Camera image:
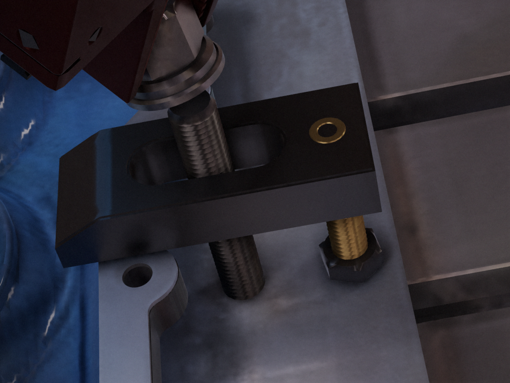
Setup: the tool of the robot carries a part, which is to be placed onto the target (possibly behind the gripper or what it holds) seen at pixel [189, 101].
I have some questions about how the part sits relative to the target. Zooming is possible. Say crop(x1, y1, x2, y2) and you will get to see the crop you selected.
crop(110, 20, 260, 170)
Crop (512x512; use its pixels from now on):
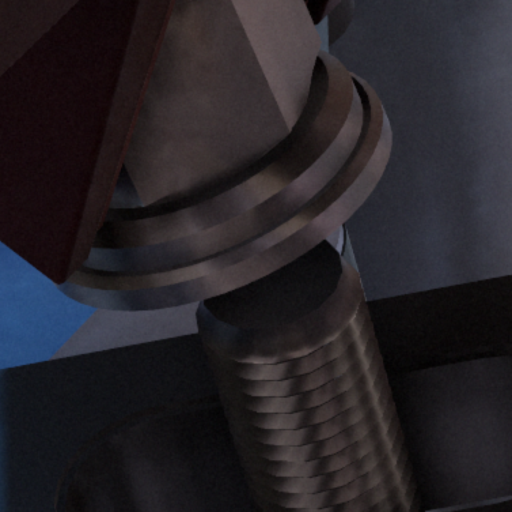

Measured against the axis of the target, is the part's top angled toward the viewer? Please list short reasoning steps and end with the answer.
If it were straight, the part would be seen about 51° from end-on
It's seen about 61° from end-on
Its top leans 61 - 51 = 10° away from the viewer, so its leading end points toward the viewer
So: no

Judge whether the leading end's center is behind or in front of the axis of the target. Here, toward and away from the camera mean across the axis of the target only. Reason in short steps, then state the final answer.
Leading end at (216, 194), target at (271, 278)
Gap along the axis ≈ 8.8 mm
Pushed straight on, it lands at (239, 269)
Its miss has a component of 18.3 px away from the viewer
Scale that way ≈ 7.51 px/mm
Offset = 18.3 / 7.51 = 2.4 mm
So: behind

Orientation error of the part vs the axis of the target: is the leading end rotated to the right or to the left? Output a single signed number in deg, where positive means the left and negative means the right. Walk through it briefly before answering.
Leading end at (216, 194)
10 mm back along its center line: (173, 99)
If it were straight, that would be at (189, 105)
The difference has a component of 14.3 px to the left
At about 11.89 px/mm, that's 14.3 / 11.89 = 1.2 mm
Its top leans asin(1.2 / 10) = 7° that way, so its leading end points to the right
So: -7

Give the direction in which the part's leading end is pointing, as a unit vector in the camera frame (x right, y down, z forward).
[0.33, 0.75, 0.58]

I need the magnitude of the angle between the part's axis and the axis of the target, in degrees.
12 deg
